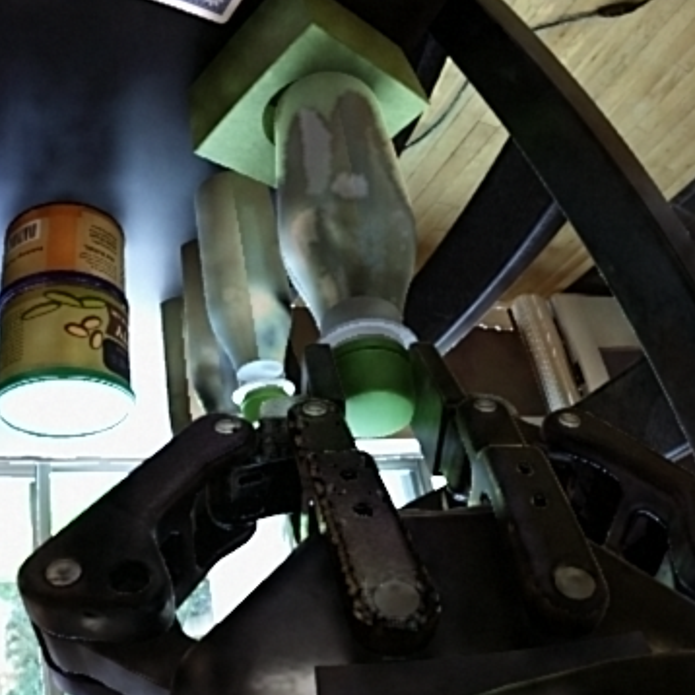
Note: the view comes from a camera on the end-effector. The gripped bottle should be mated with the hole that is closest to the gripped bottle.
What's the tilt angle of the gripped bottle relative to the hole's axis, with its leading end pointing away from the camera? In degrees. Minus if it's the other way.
14
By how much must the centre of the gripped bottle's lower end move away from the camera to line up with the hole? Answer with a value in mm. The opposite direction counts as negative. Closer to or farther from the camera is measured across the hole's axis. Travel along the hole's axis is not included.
3
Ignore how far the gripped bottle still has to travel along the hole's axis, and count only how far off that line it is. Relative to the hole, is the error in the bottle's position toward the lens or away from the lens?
Toward the lens
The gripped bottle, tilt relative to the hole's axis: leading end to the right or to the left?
Right
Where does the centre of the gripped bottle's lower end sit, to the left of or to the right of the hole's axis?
Right
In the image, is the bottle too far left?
No
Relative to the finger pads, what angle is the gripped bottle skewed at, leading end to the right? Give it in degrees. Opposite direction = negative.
0
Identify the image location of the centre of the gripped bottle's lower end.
(328, 119)
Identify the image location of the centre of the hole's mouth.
(314, 117)
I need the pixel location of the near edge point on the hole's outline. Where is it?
(300, 78)
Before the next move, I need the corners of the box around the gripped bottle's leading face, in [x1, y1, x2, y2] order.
[275, 72, 380, 162]
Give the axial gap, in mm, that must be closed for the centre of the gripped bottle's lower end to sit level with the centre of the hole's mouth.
7 mm
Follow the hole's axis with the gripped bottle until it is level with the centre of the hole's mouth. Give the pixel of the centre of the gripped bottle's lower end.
(324, 109)
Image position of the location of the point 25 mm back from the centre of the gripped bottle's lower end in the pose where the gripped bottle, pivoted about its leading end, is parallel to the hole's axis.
(340, 154)
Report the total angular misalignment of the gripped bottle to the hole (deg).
14
